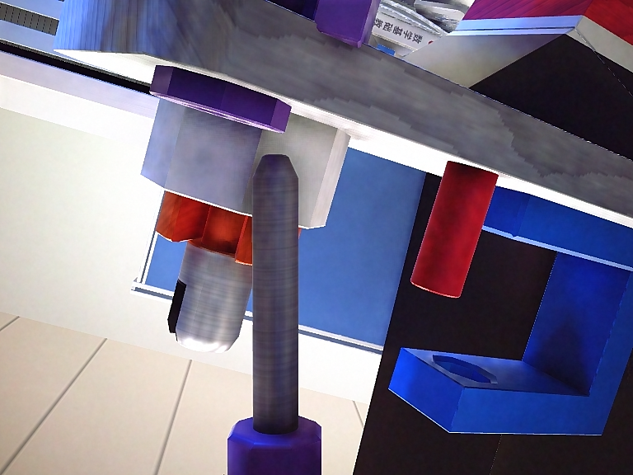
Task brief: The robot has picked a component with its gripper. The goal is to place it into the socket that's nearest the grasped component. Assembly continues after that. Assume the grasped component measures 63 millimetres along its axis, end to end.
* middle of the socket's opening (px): [217, 114]
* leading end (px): [275, 155]
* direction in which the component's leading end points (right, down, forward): [0.00, -1.00, -0.06]
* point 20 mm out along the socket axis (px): [181, 249]
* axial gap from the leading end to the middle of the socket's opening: 3.3 mm
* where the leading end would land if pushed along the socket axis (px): [281, 133]

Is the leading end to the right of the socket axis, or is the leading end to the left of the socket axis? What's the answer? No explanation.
right

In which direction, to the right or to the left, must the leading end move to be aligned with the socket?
left

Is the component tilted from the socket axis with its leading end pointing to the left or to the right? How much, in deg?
16 deg left

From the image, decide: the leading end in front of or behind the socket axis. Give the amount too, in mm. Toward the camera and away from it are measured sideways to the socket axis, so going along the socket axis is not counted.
Unclear from this view: somewhere between 1.0 mm in front and 10.0 mm behind. I'd look again from closer, or from another side.

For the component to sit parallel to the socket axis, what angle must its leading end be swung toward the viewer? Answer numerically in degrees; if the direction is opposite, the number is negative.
5
